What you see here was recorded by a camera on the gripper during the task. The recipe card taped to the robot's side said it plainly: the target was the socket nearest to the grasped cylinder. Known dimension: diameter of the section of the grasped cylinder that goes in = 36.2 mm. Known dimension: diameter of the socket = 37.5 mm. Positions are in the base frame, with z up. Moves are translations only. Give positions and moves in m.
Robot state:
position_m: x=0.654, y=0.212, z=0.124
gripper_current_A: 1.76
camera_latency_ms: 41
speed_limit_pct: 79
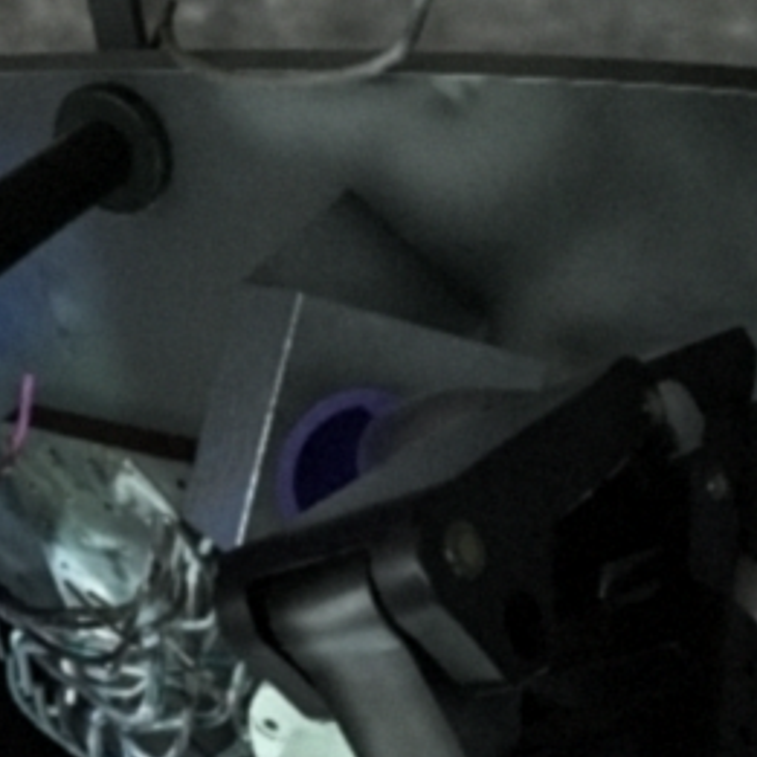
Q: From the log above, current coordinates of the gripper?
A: x=0.654, y=0.212, z=0.124
